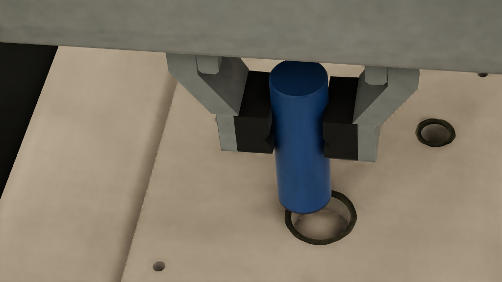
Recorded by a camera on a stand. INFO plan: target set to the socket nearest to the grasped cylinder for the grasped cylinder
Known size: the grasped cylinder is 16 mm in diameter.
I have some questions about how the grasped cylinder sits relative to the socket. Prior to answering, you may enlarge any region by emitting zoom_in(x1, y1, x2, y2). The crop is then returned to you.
zoom_in(210, 10, 450, 250)
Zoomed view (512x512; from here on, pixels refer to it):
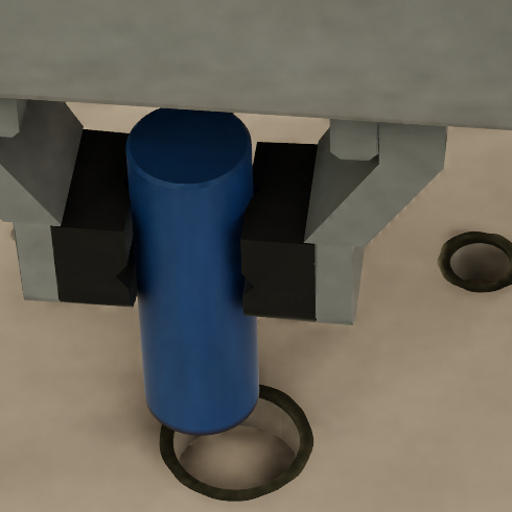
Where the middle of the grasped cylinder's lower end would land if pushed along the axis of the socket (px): [204, 429]
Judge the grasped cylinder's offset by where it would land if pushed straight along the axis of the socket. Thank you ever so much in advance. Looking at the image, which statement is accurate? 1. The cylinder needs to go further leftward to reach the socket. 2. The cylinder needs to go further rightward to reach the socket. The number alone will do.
2
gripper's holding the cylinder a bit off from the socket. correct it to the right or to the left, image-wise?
to the right
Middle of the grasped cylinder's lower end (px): [202, 394]
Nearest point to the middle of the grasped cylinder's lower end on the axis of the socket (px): [234, 404]
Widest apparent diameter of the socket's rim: 127 px
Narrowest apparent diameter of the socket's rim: 98 px
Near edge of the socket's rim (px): [239, 490]
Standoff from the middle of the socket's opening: 8 mm
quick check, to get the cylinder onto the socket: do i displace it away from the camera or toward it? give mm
toward the camera, 2 mm
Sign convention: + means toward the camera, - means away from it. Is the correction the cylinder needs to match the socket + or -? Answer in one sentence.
The correction is +.
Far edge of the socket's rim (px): [233, 391]
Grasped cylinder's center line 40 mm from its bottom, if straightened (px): [190, 194]
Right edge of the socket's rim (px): [300, 436]
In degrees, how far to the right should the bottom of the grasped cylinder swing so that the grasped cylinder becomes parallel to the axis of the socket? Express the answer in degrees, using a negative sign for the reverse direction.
0
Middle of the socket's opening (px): [236, 439]
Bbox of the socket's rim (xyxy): [173, 392, 299, 489]
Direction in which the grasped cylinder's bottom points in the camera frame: [0.06, 0.68, 0.73]
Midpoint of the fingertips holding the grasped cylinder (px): [196, 282]
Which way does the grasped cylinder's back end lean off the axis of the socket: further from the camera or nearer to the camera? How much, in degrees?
Further, 1°
